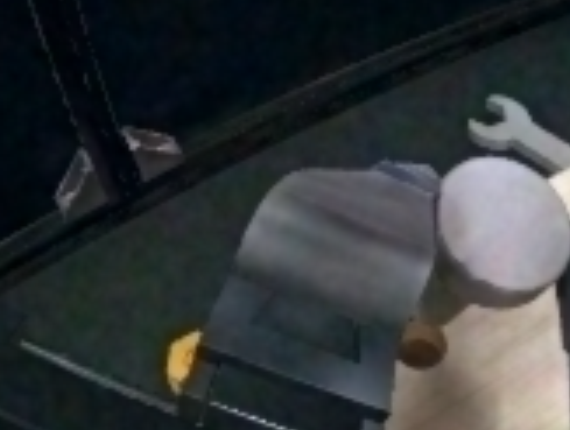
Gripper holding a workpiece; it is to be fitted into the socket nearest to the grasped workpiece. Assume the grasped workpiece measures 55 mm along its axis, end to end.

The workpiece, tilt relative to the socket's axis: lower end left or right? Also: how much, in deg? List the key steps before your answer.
Lower end at [432, 304]
50 mm back along its center line: [499, 229]
If it were straight, that would be at [455, 195]
The difference has a component of 49.8 px right
At about 4.46 px/mm, that's 49.8 / 4.46 = 11.2 mm
Its back end leans asin(11.2 / 50) = 13° that way, so its lower end points left
Answer: 13° left
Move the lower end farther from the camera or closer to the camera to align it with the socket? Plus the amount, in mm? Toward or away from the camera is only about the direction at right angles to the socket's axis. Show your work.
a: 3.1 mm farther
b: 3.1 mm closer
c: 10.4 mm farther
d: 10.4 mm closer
Lower end at [432, 304], socket at [419, 344]
Gap along the axis ≈ 6.2 mm
Pushed straight in, it lands at [430, 314]
Its miss has a component of 31.2 px farther from the camera
Scale that way ≈ 3.0 px/mm
Offset = 31.2 / 3.0 = 10.4 mm
Answer: d
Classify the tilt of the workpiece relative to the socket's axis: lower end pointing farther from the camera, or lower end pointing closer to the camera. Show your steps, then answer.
Lower end at [432, 304]
50 mm back along its center line: [499, 229]
If it were straight, that would be at [455, 195]
The difference has a component of 20.3 px closer to the camera
At about 3.48 px/mm, that's 20.3 / 3.48 = 5.8 mm
Its back end leans asin(5.8 / 50) = 7° that way, so its lower end points farther from the camera
Answer: Farther
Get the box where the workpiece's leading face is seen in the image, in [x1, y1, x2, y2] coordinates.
[408, 281, 456, 328]
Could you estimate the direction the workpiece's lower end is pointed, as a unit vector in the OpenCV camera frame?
[-0.30, 0.42, 0.85]
